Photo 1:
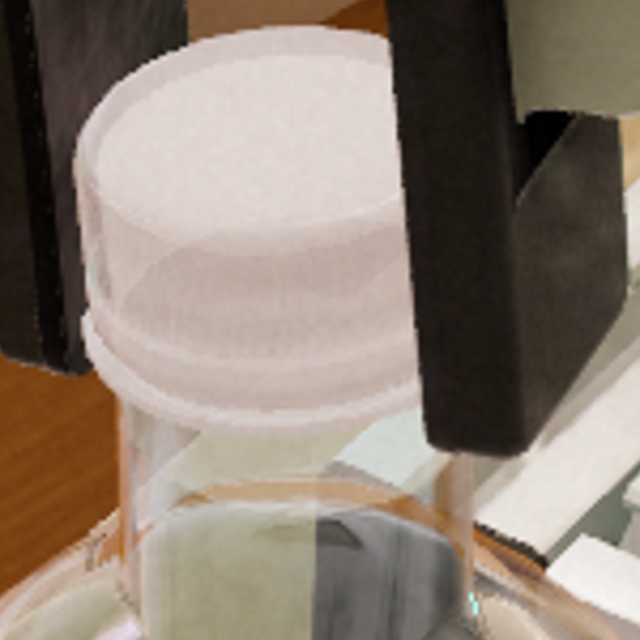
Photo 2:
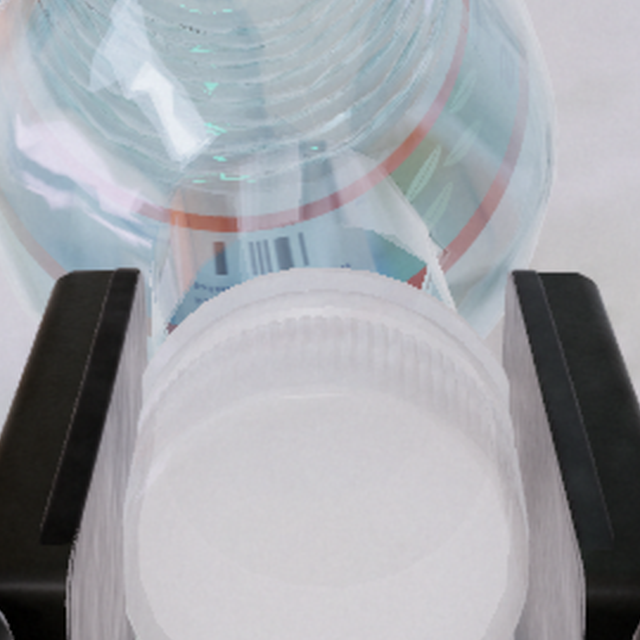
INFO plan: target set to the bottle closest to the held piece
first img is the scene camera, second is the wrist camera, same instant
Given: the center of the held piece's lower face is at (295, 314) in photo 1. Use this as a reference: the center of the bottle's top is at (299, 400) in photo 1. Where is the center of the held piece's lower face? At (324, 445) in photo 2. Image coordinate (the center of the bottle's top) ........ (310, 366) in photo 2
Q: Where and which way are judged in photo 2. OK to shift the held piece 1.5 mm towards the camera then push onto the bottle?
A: Not yet. Tilt the held piece's rear end 6.6 degrees right, pivoting on its leading end. Then make that move, and slide it straight on.

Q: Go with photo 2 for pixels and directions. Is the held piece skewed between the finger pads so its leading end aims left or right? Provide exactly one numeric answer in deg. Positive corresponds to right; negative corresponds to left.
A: 0.5

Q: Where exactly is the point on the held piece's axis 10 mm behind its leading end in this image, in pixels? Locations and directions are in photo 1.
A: (282, 189)

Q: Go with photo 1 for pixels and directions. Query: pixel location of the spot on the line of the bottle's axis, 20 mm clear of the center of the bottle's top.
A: (305, 164)

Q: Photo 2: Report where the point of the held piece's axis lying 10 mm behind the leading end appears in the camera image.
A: (323, 528)

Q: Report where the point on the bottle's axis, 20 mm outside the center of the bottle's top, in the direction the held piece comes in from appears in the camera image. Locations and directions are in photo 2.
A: (341, 521)

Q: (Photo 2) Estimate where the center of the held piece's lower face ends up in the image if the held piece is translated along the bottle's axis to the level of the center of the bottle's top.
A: (312, 384)

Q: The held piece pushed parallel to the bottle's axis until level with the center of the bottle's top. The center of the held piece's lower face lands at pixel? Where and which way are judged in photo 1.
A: (292, 414)

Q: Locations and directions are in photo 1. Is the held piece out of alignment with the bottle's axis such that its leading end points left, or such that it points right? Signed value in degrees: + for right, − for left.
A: 6.1
